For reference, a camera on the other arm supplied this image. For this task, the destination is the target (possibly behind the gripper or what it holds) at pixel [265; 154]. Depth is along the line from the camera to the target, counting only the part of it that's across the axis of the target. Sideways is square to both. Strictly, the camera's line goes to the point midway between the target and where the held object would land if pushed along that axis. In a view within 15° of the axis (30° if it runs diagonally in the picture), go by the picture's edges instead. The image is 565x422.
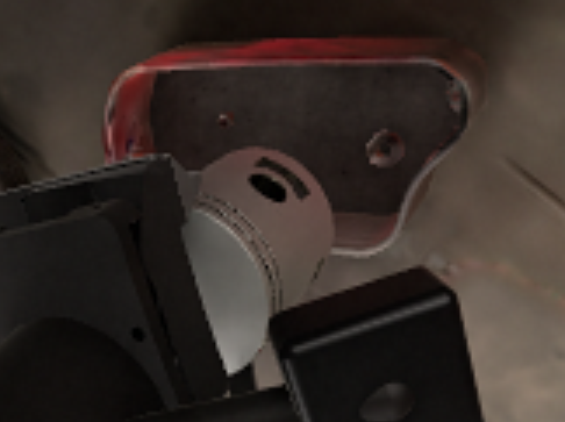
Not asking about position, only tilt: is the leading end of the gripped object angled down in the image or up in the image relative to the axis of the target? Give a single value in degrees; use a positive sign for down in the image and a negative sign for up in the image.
2
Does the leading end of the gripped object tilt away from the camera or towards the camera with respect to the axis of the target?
away
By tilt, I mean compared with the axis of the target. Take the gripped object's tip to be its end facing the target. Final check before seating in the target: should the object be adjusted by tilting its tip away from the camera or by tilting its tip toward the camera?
It should be adjusted by tilting its tip 3° toward the camera.
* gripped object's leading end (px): (261, 223)
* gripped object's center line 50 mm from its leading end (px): (211, 269)
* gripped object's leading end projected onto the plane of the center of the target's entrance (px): (283, 202)
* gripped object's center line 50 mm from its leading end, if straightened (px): (210, 276)
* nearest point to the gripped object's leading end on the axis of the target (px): (242, 172)
